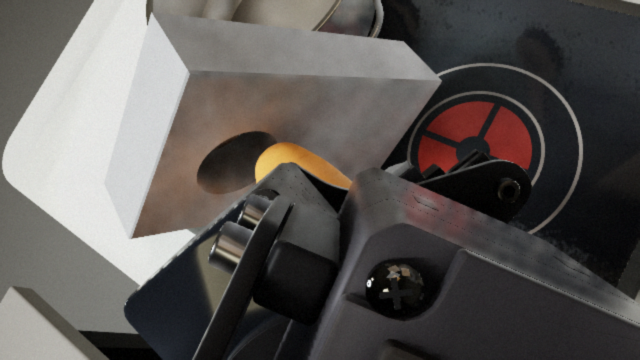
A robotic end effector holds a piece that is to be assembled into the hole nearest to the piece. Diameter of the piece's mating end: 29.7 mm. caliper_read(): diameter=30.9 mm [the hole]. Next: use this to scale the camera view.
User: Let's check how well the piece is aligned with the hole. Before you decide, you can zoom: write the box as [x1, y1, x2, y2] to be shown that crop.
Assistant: [120, 30, 350, 260]
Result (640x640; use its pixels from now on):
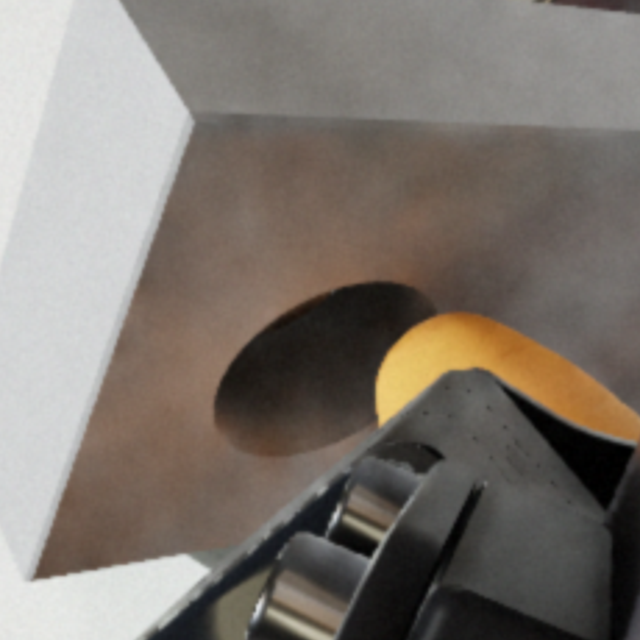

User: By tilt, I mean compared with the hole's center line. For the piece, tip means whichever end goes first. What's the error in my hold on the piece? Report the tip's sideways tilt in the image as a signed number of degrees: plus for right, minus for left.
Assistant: -3.9°

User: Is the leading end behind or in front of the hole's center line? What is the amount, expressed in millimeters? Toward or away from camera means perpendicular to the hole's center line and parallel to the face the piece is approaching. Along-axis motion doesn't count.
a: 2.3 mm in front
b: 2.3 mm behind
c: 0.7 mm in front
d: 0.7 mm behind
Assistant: a

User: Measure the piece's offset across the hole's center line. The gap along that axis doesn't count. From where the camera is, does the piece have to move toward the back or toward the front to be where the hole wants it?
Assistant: back

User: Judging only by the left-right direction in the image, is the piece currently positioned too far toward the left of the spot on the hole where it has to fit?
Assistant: No

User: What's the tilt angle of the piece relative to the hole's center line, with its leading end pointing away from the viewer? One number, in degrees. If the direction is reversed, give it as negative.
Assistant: -18.3
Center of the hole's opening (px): (330, 373)
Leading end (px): (412, 333)
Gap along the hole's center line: 3.0 mm
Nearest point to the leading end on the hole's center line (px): (341, 390)
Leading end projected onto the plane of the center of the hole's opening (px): (401, 316)
